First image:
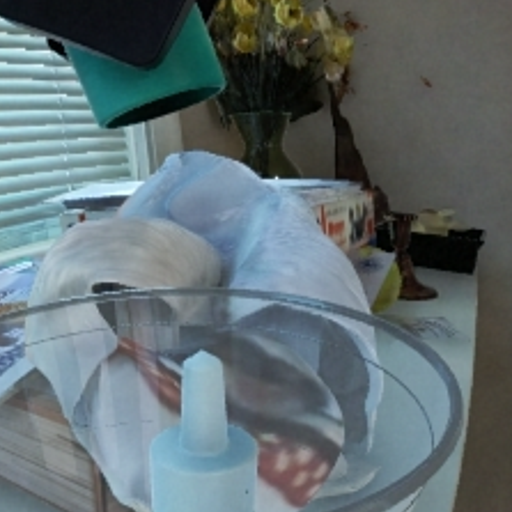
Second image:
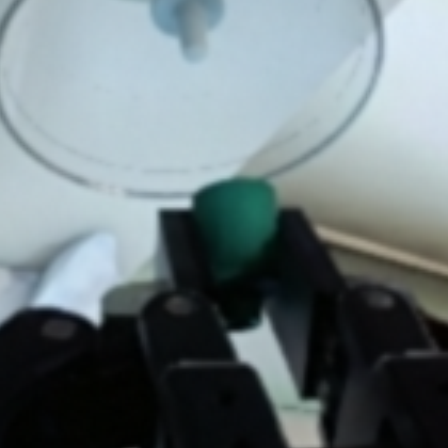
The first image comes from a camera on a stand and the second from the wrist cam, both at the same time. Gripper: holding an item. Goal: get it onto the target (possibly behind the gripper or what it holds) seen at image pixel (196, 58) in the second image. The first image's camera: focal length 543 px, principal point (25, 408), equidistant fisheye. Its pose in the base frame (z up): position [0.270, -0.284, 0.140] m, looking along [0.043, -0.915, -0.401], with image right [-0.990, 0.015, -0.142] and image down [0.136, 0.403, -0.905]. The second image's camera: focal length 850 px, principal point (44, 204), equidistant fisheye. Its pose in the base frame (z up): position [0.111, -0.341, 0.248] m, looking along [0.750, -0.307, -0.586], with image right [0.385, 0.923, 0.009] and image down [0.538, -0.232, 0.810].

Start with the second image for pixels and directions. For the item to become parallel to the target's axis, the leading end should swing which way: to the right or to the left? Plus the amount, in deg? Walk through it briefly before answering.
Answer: Leading end at (232, 193)
20 mm back along its center line: (235, 288)
If it were straight, that would be at (246, 279)
The difference has a component of 12.3 px to the left
At about 5.24 px/mm, that's 12.3 / 5.24 = 2.3 mm
Its back end leans asin(2.3 / 20) = 7° that way, so its leading end points to the right
=> 7° left

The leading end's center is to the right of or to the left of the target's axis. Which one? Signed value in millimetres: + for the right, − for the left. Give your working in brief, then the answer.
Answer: Leading end at (232, 193), target at (196, 58)
Gap along the axis ≈ 35.9 mm
Pushed straight on, it lands at (209, 66)
Its miss has a component of 11.5 px to the right
Scale that way ≈ 4.41 px/mm
Offset = 11.5 / 4.41 = 2.6 mm
=> 2.6

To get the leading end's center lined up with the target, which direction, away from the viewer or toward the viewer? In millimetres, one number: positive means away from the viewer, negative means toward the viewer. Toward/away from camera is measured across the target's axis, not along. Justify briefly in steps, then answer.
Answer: The second image: leading end at (232, 193), target at (196, 58)
The first image: leading end at (163, 109), target at (202, 354)
Let g be the gap along the axis, d the offset away from the second image's camera, and s the offset to the right in the second image
s ≈ 2.6 mm
In the second image it looks 27.7 mm out along the axis: 0.71 g + 0.7 d - 0.01 s = 27.7
In the first image it looks 32.7 mm out along the axis: 0.94 g - 0.06 d - 0.33 s = 32.7
Solving: g = 35.9 mm, d = 3.2 mm
=> -3.2

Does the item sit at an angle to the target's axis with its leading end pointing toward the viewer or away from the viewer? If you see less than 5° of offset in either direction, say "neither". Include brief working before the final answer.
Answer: If it were straight, the item would be seen about 55° from end-on
It's seen about 66° from end-on
Its back end leans 66 - 55 = 11° away from the viewer, so its leading end points toward the viewer
=> Toward
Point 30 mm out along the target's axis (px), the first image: (188, 151)
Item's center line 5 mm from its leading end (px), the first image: (150, 76)
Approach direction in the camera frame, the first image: [0.14, 0.91, 0.40]
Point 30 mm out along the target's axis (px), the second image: (214, 163)
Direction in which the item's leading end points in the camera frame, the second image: [0.05, -0.92, 0.39]
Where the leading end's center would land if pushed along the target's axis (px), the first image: (184, 361)

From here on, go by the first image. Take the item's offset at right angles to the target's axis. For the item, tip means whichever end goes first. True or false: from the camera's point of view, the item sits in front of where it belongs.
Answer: True

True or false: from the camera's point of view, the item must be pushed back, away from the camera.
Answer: True

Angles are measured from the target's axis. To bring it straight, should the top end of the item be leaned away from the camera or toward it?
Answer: Lean it 5 degrees toward the camera.

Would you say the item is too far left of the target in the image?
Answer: Yes

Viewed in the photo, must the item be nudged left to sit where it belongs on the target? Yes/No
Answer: No
